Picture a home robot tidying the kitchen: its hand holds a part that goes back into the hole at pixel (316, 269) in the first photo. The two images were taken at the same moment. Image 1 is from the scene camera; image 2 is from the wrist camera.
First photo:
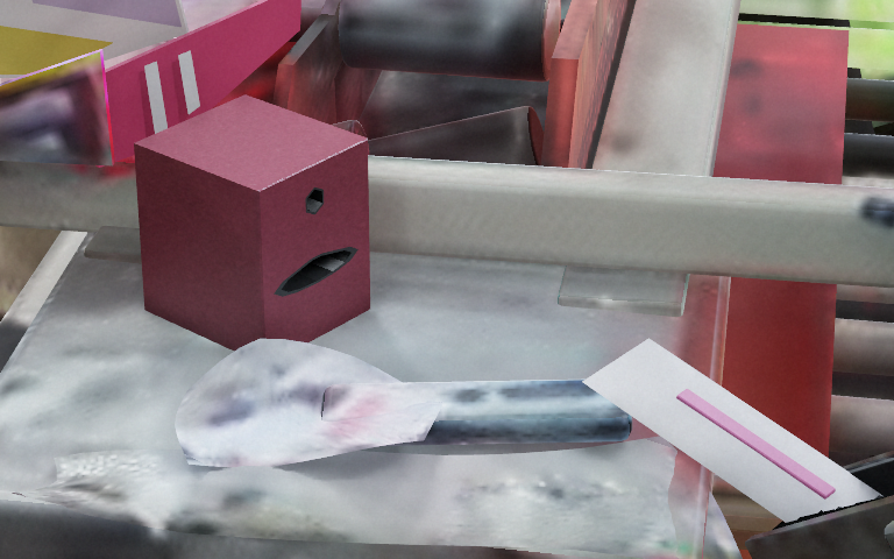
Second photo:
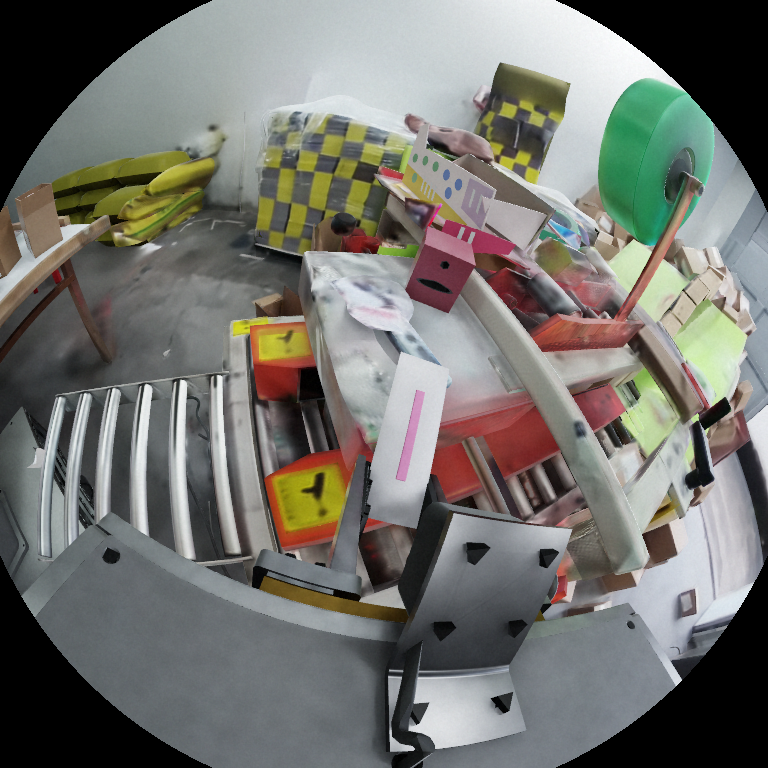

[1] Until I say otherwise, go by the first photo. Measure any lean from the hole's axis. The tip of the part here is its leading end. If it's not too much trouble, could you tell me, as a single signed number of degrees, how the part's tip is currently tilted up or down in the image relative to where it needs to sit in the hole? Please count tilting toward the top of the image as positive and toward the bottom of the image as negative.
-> +12°
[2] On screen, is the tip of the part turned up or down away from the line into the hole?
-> up
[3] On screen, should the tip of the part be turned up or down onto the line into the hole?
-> down
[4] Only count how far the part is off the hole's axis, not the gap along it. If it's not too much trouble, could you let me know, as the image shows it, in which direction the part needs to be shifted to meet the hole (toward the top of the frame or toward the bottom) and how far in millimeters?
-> Toward the bottom of the frame, 7.7 mm
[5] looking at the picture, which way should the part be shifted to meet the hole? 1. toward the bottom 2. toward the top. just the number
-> 1
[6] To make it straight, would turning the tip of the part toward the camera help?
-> No
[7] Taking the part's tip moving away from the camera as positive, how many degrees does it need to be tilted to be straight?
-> 9°
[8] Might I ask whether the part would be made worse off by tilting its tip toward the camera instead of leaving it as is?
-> Yes
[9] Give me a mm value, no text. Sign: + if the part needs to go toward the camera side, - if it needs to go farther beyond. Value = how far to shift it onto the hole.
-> -12.5
